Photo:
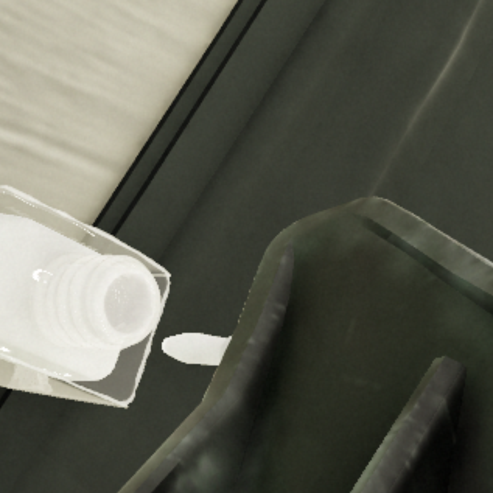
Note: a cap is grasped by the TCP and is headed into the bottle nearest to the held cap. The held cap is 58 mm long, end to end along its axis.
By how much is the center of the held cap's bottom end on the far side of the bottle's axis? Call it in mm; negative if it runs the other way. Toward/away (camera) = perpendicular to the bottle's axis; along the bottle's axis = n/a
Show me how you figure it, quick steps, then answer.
Leading end at (169, 345), bottle at (129, 303)
Gap along the axis ≈ 3.1 mm
Pushed straight in, it lands at (153, 344)
Its miss has a component of 27.7 px to the far side
Scale that way ≈ 6.37 px/mm
Offset = 27.7 / 6.37 = 4.3 mm
Answer: +4.3
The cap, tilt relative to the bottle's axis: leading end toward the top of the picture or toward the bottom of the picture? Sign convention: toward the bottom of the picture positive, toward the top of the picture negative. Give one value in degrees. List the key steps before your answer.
Leading end at (169, 345)
10 mm back along its center line: (222, 351)
If it were straight, that would be at (223, 349)
The difference has a component of 2.2 px toward the bottom of the picture
At about 8.54 px/mm, that's 2.2 / 8.54 = 0.3 mm
Its back end leans asin(0.3 / 10) = 2° that way, so its leading end points toward the top of the picture
Answer: -2
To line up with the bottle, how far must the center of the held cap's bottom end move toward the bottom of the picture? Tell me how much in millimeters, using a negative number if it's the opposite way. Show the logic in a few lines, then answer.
Leading end at (169, 345), bottle at (129, 303)
Gap along the axis ≈ 3.1 mm
Pushed straight in, it lands at (153, 344)
Its miss has a component of 38.7 px toward the bottom of the picture
Scale that way ≈ 8.15 px/mm
Offset = 38.7 / 8.15 = 4.7 mm
Answer: -4.7
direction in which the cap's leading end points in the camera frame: [-0.71, 0.02, 0.70]
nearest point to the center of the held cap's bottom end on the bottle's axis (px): (145, 304)
